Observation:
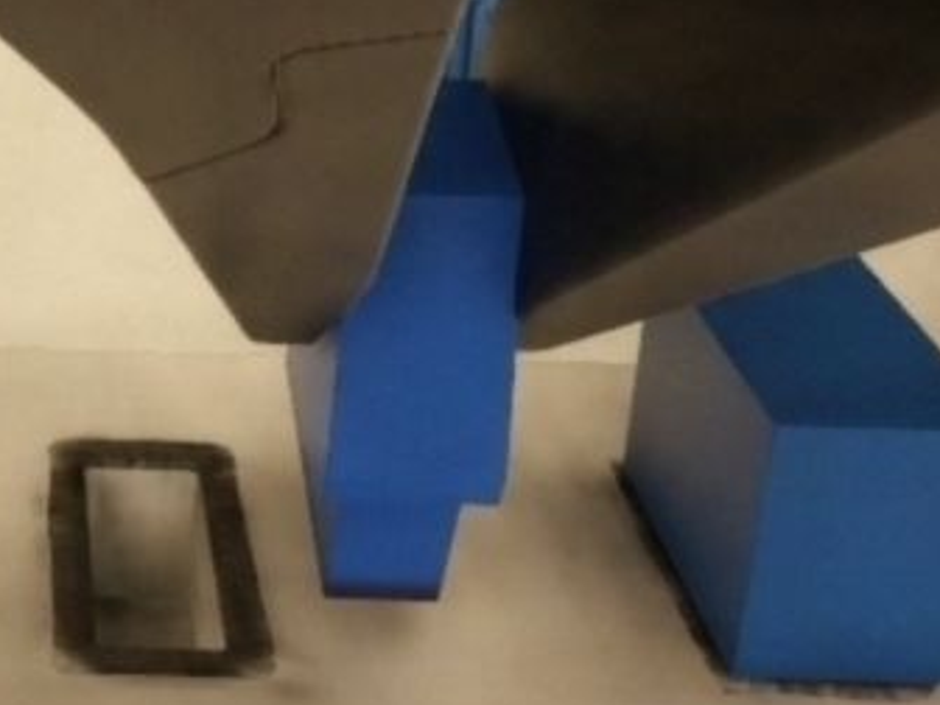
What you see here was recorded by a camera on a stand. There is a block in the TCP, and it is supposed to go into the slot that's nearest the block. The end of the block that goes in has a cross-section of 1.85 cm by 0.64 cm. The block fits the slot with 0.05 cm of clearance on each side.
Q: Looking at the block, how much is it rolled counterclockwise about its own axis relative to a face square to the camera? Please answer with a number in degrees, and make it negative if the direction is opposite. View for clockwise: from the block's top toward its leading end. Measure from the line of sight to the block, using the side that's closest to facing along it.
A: +16
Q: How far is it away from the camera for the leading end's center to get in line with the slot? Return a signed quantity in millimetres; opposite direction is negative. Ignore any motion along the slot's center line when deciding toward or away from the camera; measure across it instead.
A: -4
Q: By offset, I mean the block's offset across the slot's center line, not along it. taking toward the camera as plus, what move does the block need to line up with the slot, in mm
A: +4 mm
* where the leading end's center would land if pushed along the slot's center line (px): (352, 532)
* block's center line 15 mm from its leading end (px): (392, 293)
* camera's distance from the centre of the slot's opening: 12.8 cm
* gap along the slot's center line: 4 mm
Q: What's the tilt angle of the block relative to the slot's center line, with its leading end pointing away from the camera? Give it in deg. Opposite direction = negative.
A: +16
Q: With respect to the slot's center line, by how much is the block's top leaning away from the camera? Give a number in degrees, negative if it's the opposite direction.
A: -16
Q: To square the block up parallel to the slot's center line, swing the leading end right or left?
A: right
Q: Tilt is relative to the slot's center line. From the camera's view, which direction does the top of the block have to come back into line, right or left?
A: Left
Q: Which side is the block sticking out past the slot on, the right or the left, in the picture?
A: right
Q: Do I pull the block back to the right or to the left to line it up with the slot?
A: left
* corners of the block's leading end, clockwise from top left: (285, 362), (386, 365), (438, 602), (323, 598)
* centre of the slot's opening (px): (150, 547)
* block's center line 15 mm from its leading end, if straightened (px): (376, 251)
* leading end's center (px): (357, 474)
